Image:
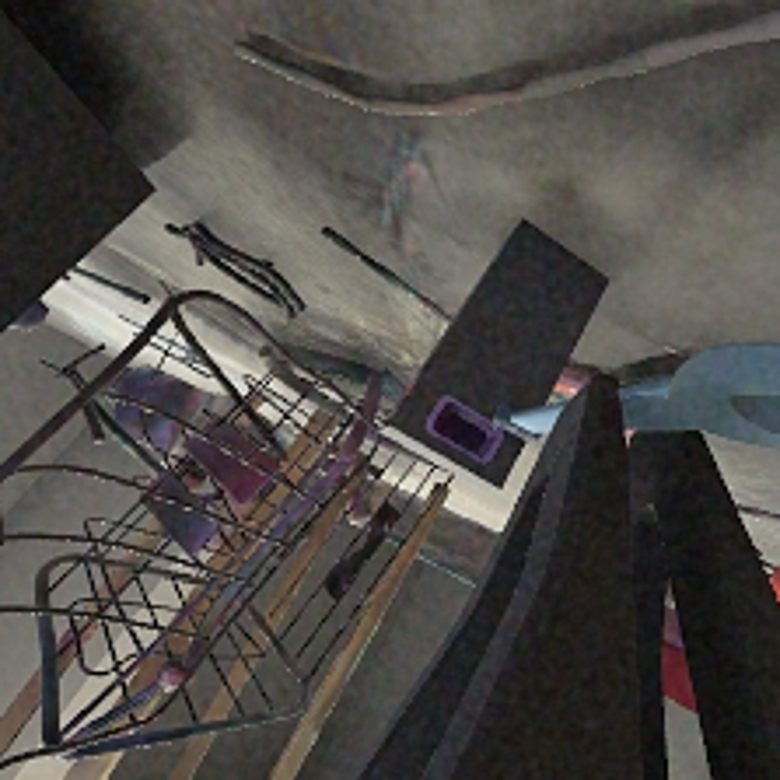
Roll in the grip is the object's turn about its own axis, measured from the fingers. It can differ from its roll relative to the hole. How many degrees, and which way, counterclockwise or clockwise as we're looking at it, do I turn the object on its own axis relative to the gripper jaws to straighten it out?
6 degrees counterclockwise
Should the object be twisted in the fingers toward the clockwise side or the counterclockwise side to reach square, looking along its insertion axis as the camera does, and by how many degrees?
the counterclockwise side, 6 degrees
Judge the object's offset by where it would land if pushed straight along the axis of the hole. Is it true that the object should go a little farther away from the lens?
No
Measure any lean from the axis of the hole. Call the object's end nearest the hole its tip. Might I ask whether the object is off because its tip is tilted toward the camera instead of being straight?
No
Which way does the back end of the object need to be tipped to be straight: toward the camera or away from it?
The back end needs to be tipped away from the camera.
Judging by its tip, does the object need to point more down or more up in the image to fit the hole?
down
